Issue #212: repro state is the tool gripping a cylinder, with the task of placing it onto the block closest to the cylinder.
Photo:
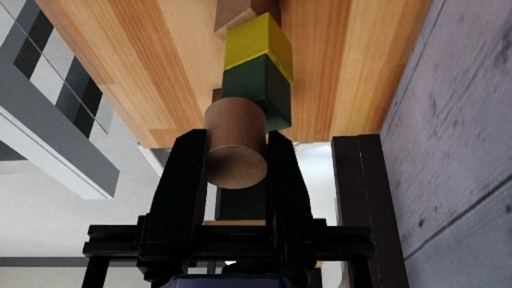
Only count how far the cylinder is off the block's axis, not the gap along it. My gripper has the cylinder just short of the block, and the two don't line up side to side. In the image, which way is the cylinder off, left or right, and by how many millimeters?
Left, 10 mm
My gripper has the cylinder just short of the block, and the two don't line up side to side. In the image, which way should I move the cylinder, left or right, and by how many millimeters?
Right, 10 mm
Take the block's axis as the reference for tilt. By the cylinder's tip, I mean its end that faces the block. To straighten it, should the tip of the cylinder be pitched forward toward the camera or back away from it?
The tip should be pitched forward toward the camera.
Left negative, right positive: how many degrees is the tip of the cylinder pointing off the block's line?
-2°
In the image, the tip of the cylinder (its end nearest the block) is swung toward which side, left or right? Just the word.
left
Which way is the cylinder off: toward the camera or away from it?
Toward the camera, 7 mm.
